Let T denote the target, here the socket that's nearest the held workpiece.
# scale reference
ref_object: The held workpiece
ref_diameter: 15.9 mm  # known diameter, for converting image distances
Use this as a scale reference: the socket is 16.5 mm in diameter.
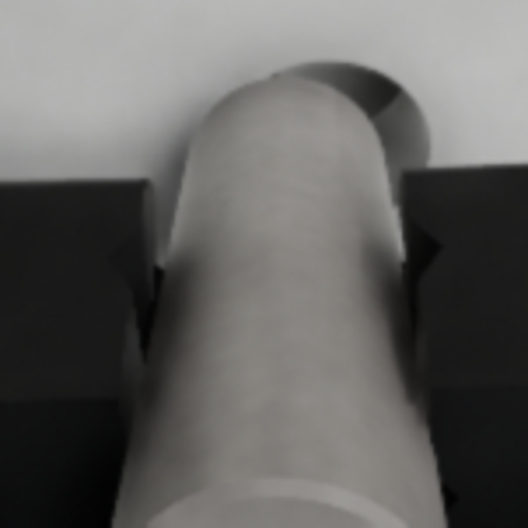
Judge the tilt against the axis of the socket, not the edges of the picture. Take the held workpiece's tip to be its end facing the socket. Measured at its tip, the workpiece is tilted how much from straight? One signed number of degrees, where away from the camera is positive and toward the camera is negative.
+15°
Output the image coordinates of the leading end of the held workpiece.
(286, 169)
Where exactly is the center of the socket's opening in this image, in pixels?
(326, 149)
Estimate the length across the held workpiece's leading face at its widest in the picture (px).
198 px
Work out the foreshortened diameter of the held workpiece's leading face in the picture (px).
186 px
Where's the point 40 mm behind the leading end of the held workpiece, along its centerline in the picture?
(280, 506)
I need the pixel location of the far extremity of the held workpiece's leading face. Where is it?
(289, 261)
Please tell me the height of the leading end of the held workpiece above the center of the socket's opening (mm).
2.6 mm
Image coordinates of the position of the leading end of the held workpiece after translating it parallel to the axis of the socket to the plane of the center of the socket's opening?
(285, 148)
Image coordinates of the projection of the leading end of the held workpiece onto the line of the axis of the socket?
(327, 170)
